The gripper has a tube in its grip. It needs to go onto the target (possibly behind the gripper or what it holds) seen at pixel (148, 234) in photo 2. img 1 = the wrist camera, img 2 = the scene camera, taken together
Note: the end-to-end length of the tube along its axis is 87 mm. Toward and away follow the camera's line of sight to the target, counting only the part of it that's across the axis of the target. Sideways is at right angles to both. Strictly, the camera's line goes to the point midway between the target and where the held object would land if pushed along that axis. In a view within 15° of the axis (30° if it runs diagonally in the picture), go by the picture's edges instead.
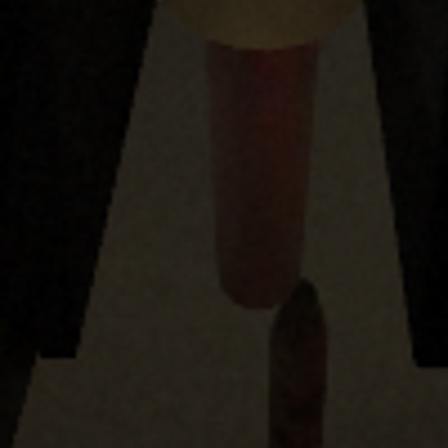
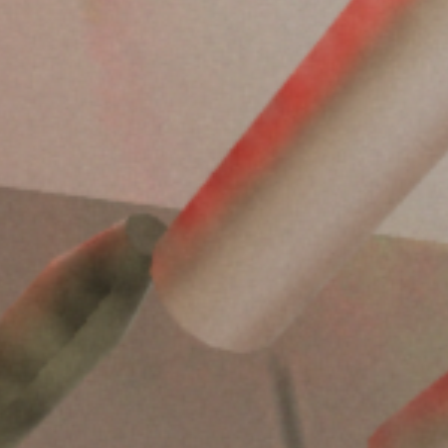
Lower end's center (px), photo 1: (259, 265)
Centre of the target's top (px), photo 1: (301, 292)
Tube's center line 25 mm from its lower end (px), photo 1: (260, 175)
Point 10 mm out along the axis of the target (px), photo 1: (303, 253)
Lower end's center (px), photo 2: (219, 286)
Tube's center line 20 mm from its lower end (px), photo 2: (345, 140)
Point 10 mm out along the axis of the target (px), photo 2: (207, 172)
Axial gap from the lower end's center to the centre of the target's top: 0.6 mm
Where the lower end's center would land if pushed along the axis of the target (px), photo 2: (215, 290)
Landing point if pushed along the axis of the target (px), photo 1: (259, 268)
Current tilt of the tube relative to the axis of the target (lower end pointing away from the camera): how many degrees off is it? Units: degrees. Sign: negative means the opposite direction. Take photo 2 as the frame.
-4
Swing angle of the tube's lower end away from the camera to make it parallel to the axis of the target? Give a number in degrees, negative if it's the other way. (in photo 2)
4
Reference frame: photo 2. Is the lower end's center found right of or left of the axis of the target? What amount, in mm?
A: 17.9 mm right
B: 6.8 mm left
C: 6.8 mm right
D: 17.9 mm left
C
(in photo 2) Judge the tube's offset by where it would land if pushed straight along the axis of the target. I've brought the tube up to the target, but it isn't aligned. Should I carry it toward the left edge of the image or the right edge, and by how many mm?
The left edge, 6.8 mm
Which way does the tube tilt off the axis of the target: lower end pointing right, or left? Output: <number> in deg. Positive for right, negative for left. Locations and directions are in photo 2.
4
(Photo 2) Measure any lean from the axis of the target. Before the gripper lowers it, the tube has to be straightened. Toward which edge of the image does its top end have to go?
Right
